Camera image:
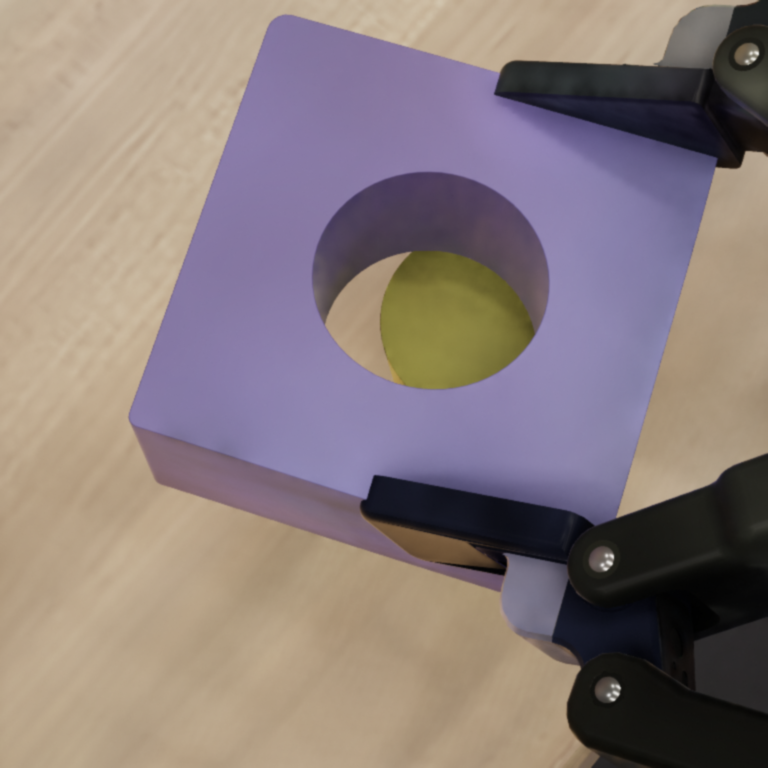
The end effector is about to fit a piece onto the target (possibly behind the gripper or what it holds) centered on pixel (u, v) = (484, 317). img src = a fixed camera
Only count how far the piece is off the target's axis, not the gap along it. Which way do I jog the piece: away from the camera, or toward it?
away

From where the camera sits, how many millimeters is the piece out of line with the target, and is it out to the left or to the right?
10.3 mm, to the left

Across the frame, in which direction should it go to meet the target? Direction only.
right

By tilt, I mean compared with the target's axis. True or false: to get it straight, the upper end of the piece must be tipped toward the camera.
False

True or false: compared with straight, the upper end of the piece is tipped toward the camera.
True

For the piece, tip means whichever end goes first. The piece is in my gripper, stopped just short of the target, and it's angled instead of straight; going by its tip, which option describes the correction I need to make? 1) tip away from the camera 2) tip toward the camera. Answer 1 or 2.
2

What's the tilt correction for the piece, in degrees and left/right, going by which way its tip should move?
3° right

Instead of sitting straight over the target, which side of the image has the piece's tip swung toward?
Left

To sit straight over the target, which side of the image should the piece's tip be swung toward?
Right
